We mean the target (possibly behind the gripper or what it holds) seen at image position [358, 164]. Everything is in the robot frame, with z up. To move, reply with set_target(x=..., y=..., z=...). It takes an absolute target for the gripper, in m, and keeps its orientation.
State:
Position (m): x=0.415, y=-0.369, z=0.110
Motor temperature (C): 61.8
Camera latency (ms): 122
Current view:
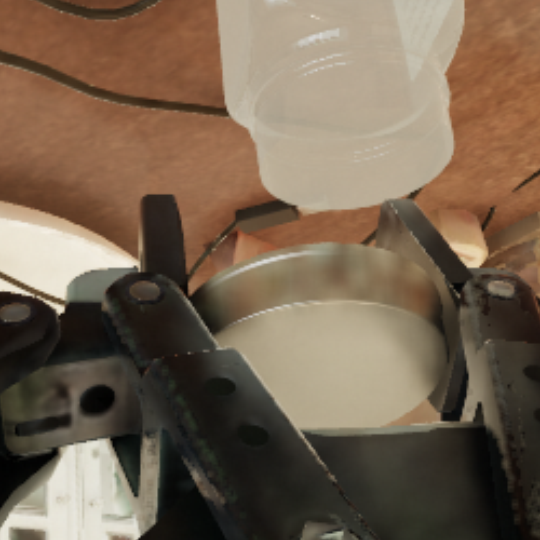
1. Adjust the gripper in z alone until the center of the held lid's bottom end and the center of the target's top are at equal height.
set_target(x=0.415, y=-0.369, z=0.079)

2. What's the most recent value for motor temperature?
61.8 C

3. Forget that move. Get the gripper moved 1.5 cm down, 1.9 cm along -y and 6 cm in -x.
set_target(x=0.355, y=-0.388, z=0.095)
